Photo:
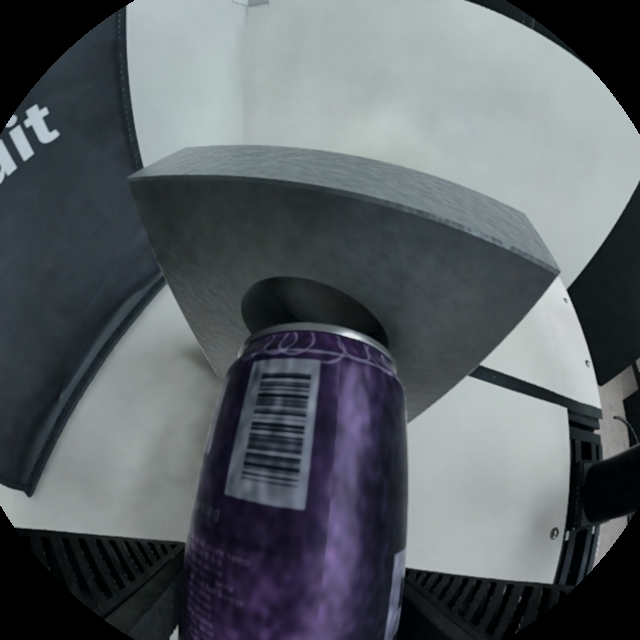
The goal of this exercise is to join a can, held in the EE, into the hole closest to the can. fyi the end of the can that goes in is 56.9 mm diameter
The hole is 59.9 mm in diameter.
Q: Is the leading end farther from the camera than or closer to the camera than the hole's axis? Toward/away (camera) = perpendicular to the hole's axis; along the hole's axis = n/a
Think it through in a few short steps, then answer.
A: Leading end at (316, 369), hole at (310, 338)
Gap along the axis ≈ 13.6 mm
Pushed straight in, it lands at (328, 338)
Its miss has a component of 6.9 px closer to the camera
Scale that way ≈ 1.46 px/mm
Offset = 6.9 / 1.46 = 4.7 mm
Answer: closer
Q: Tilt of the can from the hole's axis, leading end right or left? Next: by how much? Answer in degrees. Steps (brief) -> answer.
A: Leading end at (316, 369)
50 mm back along its center line: (299, 524)
If it were straight, that would be at (258, 513)
The difference has a component of 40.2 px right
At about 3.65 px/mm, that's 40.2 / 3.65 = 11.0 mm
Its rear end leans asin(11.0 / 50) = 13° that way, so its leading end points left
Answer: left, 13°
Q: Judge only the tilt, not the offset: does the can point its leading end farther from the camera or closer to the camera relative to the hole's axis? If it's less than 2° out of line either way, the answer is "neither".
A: farther
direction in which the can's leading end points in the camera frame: [0.09, -0.76, 0.64]
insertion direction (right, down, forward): [0.32, -0.73, 0.60]
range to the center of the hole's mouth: 9.7 cm
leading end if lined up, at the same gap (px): (297, 368)
